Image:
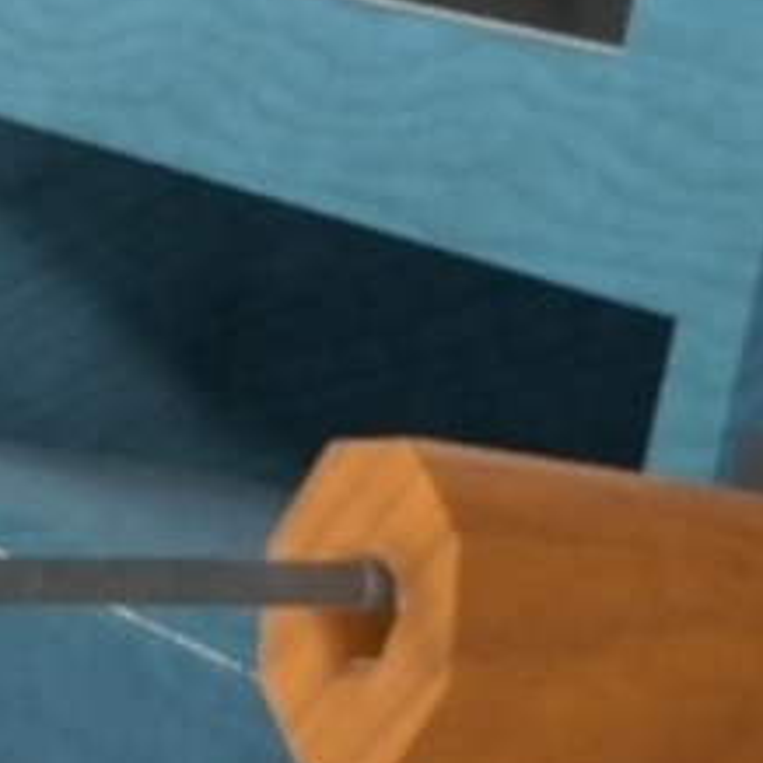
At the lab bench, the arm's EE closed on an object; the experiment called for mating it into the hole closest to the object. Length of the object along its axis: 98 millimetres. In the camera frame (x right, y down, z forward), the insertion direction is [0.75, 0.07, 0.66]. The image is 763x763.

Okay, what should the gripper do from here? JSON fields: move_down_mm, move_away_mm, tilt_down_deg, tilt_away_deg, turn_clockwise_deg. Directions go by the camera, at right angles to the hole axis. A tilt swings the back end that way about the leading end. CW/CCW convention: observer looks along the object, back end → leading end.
{"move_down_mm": 2.0, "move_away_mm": 5.2, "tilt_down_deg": -6, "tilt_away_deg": 1, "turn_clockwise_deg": 0}
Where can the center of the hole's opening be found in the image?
(353,611)
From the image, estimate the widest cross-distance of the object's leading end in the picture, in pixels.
56
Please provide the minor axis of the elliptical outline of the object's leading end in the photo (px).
32
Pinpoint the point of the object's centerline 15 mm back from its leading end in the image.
(186,582)
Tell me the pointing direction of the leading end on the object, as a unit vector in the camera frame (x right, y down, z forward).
[0.75, -0.03, 0.66]
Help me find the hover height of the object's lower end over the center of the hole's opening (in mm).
0.9
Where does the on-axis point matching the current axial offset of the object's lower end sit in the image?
(341,609)
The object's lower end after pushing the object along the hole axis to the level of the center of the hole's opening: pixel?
(403,585)
